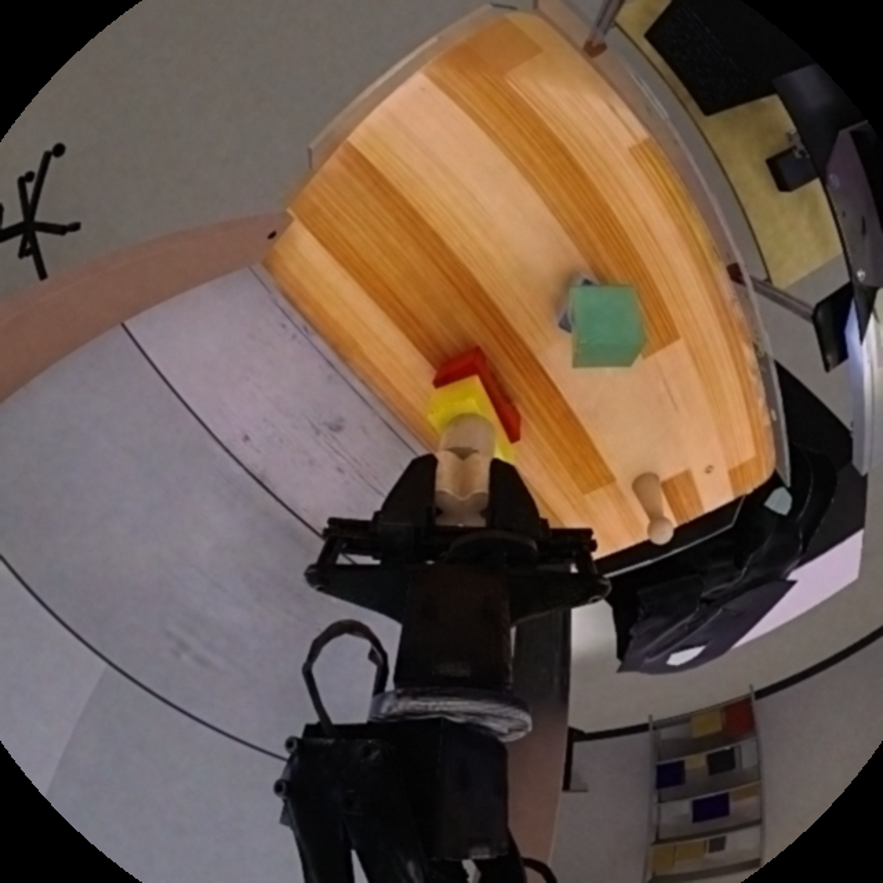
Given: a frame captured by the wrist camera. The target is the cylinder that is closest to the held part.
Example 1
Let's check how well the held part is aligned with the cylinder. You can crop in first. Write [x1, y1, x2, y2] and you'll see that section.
[410, 410, 550, 550]
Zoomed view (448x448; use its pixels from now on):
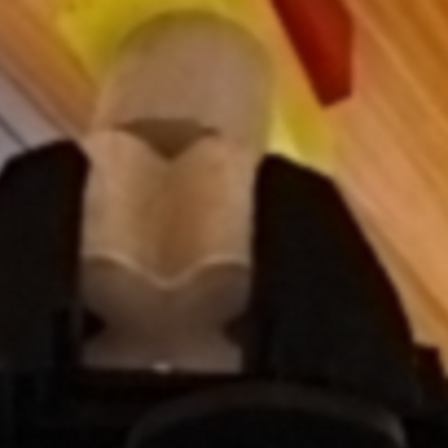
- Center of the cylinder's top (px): [169, 191]
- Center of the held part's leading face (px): [167, 201]
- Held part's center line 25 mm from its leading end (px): [162, 328]
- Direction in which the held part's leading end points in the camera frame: [0.07, -0.60, 0.80]
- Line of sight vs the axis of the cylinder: 41°
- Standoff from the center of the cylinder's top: 4.1 mm
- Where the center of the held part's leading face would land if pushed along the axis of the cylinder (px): [171, 183]
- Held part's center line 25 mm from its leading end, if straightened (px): [140, 324]
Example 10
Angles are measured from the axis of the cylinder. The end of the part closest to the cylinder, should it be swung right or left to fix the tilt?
It should be swung right.
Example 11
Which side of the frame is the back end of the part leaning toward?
Right
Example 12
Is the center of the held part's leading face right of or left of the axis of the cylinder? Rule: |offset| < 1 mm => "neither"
neither
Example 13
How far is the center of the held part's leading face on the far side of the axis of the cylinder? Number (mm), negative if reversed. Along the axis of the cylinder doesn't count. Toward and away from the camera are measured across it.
-1.7
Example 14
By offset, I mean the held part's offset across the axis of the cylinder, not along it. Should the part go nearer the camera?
No
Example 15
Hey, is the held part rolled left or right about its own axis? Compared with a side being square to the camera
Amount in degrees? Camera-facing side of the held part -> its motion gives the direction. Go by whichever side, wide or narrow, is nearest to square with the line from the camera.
0°
